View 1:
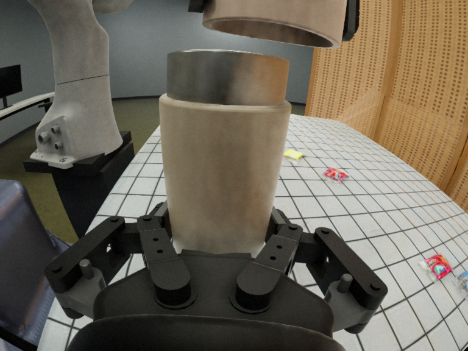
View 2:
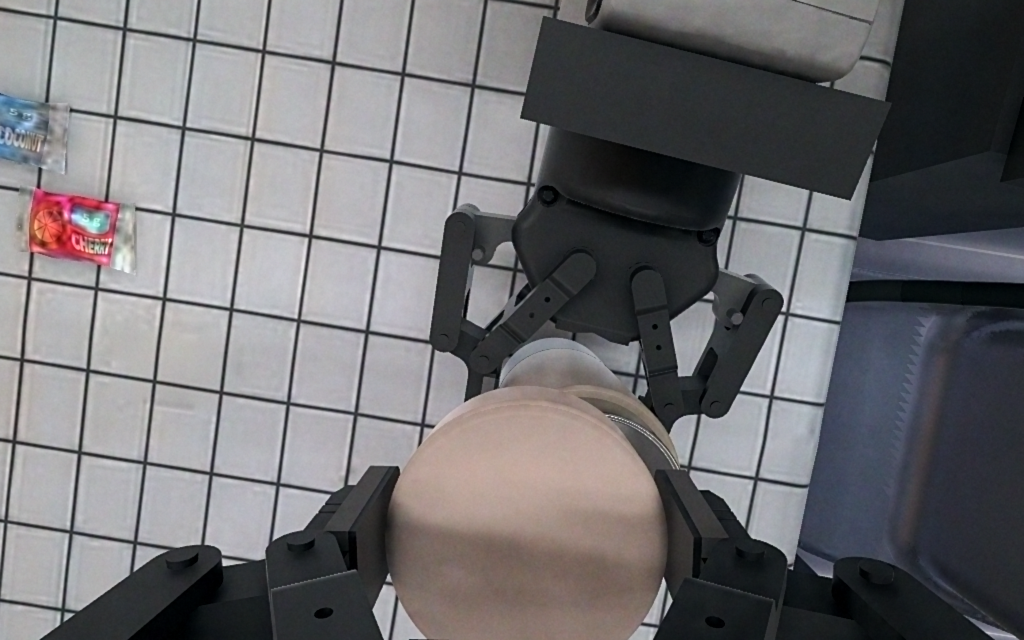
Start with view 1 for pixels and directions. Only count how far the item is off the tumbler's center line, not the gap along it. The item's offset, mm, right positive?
18.9 mm

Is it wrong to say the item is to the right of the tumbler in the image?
No

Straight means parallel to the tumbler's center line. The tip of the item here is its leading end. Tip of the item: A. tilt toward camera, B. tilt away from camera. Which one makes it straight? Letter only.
A

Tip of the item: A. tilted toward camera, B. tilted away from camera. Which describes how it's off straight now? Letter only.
B

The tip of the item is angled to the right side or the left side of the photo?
It is angled to the left side.
